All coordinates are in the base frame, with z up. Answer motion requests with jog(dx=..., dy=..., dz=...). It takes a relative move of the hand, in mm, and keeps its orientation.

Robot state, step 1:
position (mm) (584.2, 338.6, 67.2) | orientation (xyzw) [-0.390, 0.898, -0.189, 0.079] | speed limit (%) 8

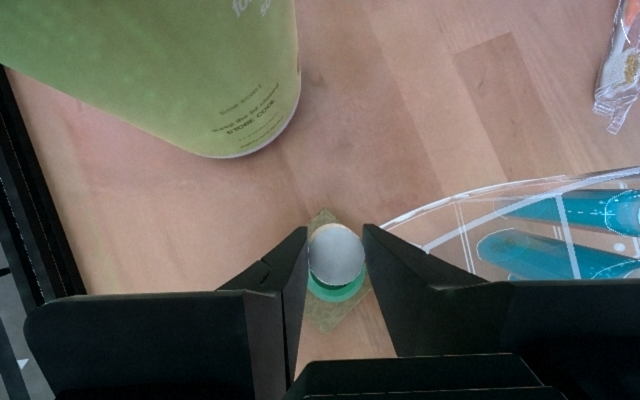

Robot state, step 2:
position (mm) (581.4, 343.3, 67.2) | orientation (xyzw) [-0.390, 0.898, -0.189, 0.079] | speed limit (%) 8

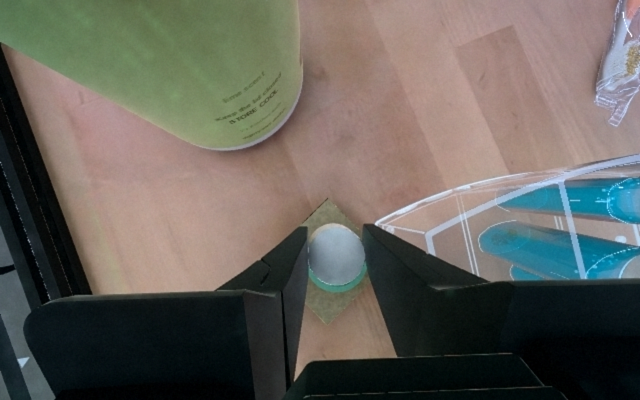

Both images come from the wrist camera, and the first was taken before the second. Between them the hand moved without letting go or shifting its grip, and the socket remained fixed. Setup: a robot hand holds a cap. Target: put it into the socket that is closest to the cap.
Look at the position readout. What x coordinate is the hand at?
581.4 mm
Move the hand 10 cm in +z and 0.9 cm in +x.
jog(dx=9.0, dy=0.0, dz=100.0)
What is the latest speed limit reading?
8%
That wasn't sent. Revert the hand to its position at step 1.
jog(dx=2.8, dy=-4.7, dz=0.0)
